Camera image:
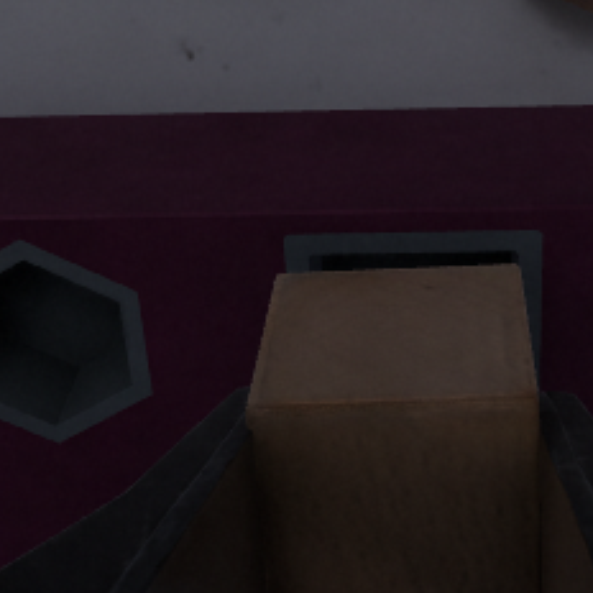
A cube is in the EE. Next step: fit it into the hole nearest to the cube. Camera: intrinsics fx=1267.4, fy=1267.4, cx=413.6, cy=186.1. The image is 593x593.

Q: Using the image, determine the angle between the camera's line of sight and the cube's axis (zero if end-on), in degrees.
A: 33
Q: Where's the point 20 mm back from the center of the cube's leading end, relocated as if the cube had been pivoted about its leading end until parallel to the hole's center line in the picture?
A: (400, 471)
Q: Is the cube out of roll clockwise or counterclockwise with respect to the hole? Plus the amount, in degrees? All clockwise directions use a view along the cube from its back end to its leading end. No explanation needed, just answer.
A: 1° counterclockwise
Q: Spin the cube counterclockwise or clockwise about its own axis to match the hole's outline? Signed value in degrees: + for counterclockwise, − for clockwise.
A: -1
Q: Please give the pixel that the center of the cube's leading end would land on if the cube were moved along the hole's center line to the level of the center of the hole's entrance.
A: (407, 253)
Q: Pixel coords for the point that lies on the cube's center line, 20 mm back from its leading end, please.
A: (401, 464)
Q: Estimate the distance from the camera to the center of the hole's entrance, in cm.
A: 19.8 cm
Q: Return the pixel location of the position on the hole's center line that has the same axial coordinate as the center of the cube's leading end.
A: (413, 463)
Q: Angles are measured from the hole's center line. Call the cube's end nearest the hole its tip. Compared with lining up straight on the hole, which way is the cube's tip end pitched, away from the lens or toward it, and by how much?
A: Away from the lens, 3°
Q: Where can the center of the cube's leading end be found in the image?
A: (403, 369)
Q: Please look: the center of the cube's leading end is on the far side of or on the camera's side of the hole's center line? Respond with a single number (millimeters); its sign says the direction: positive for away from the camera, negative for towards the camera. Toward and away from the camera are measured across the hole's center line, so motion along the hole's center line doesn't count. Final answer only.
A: -15
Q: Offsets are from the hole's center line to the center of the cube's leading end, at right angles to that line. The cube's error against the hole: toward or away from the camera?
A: Toward
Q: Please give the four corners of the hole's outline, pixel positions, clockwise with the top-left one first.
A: (308, 254), (518, 251), (516, 419), (321, 422)
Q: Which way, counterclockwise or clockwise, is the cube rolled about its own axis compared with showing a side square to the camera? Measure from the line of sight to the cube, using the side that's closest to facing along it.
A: Counterclockwise
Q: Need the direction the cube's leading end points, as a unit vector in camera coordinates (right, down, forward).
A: [0.01, -0.41, 0.91]
